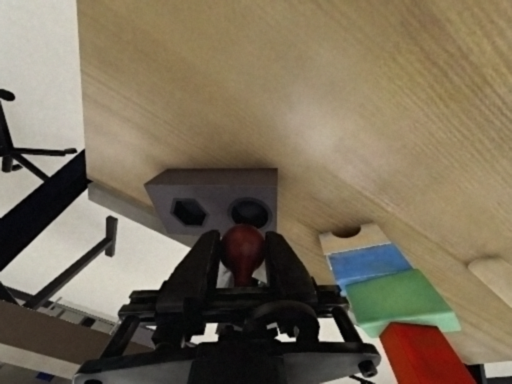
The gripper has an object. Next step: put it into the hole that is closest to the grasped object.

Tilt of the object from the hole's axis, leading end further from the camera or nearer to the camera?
Further

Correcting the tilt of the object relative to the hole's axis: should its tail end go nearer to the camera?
No

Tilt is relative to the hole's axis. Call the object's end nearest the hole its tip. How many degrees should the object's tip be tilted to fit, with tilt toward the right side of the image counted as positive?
8.7°

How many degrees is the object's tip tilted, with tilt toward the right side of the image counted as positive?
-8.7°

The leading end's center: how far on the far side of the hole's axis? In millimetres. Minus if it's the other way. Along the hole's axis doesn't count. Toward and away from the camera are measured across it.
-3.0

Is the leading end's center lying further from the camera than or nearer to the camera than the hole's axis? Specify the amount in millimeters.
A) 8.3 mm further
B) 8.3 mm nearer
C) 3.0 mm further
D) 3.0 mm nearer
D

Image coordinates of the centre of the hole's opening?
(249, 216)

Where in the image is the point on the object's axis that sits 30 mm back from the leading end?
(242, 274)

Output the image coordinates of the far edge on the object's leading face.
(240, 254)

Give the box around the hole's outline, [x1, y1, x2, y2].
[231, 200, 268, 229]

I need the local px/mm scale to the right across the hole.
1.1

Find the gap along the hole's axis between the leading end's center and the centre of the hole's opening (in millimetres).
29.9 mm

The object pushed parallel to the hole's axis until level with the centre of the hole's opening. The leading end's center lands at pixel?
(249, 213)

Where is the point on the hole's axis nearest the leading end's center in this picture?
(243, 242)
